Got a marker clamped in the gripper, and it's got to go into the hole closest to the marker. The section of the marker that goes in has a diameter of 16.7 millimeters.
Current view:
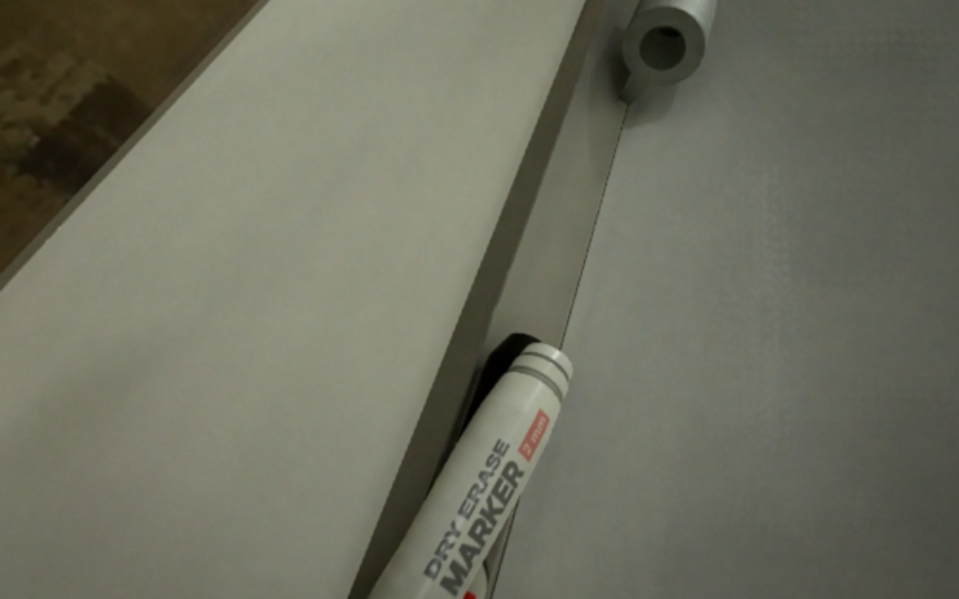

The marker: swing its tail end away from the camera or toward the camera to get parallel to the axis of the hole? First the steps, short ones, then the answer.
If it were straight, the marker would be seen about 62° from end-on
It's seen about 58° from end-on
Its tail end leans 62 - 58 = 4° toward the camera, so its leading end points away from the camera
Answer: away
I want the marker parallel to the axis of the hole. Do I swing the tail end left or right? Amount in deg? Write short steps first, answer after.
Leading end at (549, 360)
50 mm back along its center line: (436, 560)
If it were straight, that would be at (469, 580)
The difference has a component of 36.6 px left
At about 5.34 px/mm, that's 36.6 / 5.34 = 6.9 mm
Its tail end leans asin(6.9 / 50) = 8° that way, so its leading end points right
Answer: right, 8°
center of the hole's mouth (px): (662, 48)
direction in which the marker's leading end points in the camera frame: [0.46, -0.66, 0.60]
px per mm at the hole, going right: 2.4
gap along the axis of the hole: 156.3 mm
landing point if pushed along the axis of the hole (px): (662, 48)
